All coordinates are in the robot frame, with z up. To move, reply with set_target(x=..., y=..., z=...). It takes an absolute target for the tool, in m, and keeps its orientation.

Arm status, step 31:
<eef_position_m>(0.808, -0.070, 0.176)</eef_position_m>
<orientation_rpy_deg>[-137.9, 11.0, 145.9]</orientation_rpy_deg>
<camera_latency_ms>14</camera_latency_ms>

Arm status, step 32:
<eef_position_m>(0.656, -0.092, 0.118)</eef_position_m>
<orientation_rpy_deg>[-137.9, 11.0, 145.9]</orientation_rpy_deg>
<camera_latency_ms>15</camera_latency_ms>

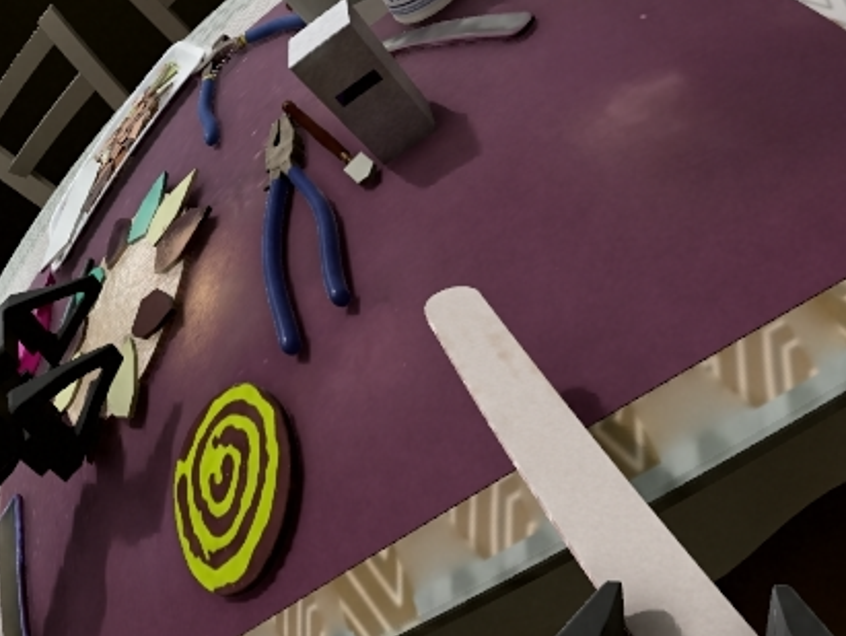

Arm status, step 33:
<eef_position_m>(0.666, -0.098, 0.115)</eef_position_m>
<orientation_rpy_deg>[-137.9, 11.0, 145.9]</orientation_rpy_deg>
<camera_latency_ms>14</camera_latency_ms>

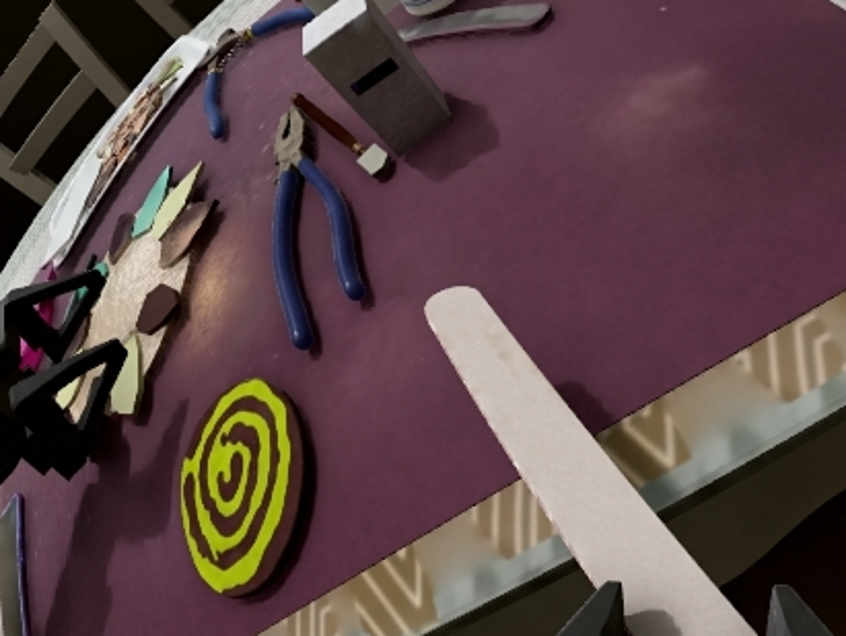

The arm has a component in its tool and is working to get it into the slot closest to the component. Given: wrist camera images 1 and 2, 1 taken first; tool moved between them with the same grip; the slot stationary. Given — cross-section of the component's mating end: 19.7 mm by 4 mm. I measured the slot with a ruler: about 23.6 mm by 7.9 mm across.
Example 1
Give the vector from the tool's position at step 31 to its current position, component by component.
(-0.142, -0.028, -0.061)
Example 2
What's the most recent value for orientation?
[-137.9, 11.0, 145.9]
